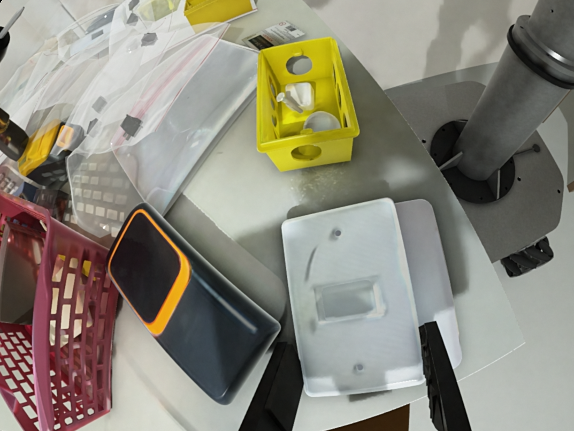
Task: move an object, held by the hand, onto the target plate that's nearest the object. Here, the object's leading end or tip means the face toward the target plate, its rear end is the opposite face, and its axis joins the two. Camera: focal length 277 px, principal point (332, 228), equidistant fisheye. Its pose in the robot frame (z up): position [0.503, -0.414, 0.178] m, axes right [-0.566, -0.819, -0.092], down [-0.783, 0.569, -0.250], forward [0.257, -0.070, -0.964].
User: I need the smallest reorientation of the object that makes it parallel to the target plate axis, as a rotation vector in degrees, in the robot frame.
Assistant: [7, -5, 0]

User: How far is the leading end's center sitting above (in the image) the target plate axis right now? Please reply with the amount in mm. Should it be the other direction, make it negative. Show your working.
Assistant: Leading end at (350, 299), target plate at (399, 292)
Gap along the axis ≈ 10.3 mm
Pushed straight on, it lands at (350, 299)
Its miss has a component of 6.1 px toward the bottom of the picture
Scale that way ≈ 1.62 px/mm
Offset = 6.1 / 1.62 = 3.8 mm
=> -3.8

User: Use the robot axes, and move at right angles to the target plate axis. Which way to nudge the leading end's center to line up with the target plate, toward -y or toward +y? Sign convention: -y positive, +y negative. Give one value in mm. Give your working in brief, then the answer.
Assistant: Move to the right ≈ 30.4 mm, along [-0.57, -0.82, 0.00]
Move toward the bottom of the picture ≈ -3.8 mm, along [-0.82, 0.57, 0.00]
y: 30.4 × -0.82 + -3.8 × 0.57 = -27.1 mm
=> 27.1

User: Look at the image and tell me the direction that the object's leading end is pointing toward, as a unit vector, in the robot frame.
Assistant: [-0.08, -0.12, -0.99]

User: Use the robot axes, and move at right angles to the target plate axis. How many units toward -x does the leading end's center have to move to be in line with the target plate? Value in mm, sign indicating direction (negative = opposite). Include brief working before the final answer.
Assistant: Move to the right ≈ 30.4 mm, along [-0.57, -0.82, 0.00]
Move toward the bottom of the picture ≈ -3.8 mm, along [-0.82, 0.57, 0.00]
x: 30.4 × -0.57 + -3.8 × -0.82 = -14.2 mm
=> 14.2

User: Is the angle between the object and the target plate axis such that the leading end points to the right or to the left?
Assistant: right

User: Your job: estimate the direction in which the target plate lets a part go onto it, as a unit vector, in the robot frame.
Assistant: [0.00, 0.00, -1.00]

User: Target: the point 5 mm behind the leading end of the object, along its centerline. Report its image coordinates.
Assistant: (348, 299)

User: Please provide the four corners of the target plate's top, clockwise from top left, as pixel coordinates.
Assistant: (331, 214), (430, 196), (464, 366), (360, 390)

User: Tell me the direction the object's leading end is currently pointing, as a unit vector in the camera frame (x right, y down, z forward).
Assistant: [0.24, 0.24, 0.94]

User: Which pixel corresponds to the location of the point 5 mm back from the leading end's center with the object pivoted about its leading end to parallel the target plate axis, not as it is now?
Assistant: (349, 299)
